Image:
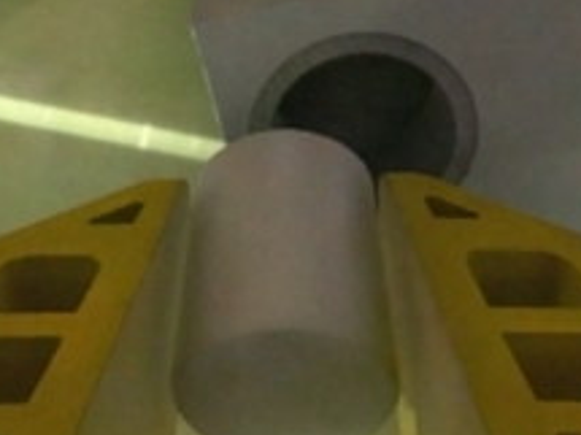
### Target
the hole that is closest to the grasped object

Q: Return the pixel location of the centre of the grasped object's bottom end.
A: (284, 196)
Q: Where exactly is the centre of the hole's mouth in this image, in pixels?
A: (363, 137)
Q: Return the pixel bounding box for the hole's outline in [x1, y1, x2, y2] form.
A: [269, 52, 457, 216]
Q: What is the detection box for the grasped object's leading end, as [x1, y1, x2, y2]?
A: [195, 130, 372, 255]
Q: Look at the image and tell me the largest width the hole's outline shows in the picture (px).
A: 188
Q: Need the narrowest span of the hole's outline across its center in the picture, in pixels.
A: 163
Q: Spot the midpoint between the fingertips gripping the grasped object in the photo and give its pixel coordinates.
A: (284, 210)
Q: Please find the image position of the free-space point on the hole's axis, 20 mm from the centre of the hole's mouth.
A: (385, 242)
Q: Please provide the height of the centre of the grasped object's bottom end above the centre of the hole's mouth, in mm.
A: 3.2
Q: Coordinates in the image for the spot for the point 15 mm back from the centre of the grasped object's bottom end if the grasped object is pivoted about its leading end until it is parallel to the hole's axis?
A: (285, 282)
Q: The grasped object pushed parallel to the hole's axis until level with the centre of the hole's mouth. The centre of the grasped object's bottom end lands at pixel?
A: (283, 181)
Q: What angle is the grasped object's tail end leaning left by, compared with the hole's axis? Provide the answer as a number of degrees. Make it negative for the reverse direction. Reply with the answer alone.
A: 1.6
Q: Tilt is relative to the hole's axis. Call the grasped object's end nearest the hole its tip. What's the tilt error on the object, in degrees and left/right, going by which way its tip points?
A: 1.6° right
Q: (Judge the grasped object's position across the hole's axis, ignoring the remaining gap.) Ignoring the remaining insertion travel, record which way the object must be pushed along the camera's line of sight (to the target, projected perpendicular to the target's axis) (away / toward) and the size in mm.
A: Toward, 5.8 mm
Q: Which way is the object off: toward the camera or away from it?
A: Away from the camera, 5.8 mm.
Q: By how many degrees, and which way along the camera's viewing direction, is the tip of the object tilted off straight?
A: 11.3° toward the camera
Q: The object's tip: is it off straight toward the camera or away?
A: Toward, by 11.3°.
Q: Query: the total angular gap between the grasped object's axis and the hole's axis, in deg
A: 11.4
